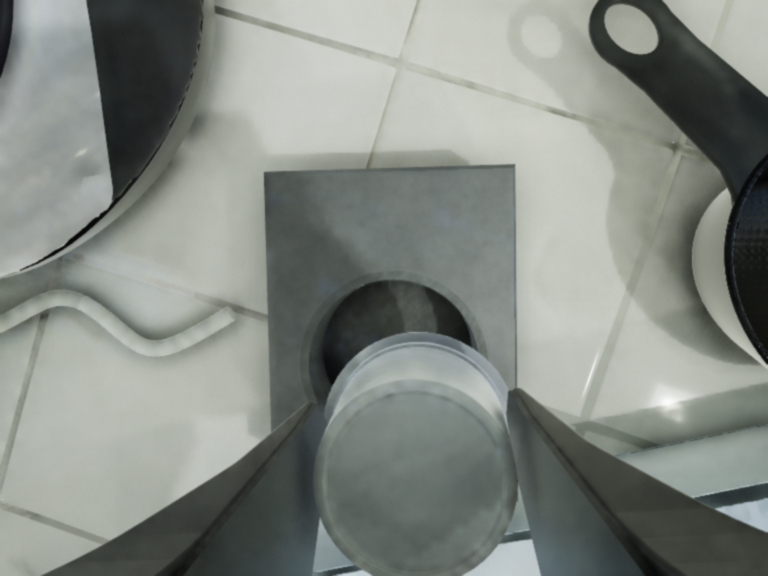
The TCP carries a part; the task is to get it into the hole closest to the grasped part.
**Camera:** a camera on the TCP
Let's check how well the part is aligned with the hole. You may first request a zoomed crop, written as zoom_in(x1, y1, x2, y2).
zoom_in(210, 176, 610, 576)
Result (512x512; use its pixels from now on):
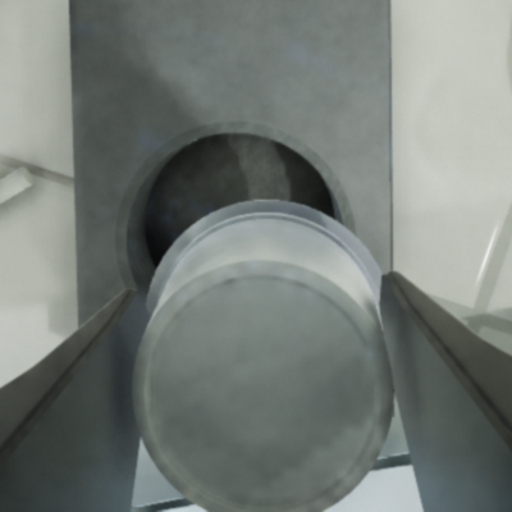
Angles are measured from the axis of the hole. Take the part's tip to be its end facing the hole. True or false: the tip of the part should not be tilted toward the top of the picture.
False
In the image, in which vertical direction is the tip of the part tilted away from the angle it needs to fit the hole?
Down
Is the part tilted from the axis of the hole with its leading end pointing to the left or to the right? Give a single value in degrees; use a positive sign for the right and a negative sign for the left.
1
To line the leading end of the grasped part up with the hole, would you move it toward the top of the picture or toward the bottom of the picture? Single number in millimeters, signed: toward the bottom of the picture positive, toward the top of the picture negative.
-10.3
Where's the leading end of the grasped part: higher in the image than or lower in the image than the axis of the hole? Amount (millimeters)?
lower, 10.3 mm
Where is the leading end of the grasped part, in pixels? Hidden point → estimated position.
(267, 324)
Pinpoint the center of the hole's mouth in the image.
(234, 242)
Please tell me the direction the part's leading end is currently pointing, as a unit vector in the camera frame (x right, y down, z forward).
[0.09, 0.03, 1.00]
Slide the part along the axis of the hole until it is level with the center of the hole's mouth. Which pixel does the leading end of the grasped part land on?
(268, 282)
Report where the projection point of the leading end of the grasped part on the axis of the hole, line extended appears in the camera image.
(225, 274)
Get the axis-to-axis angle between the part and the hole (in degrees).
5°
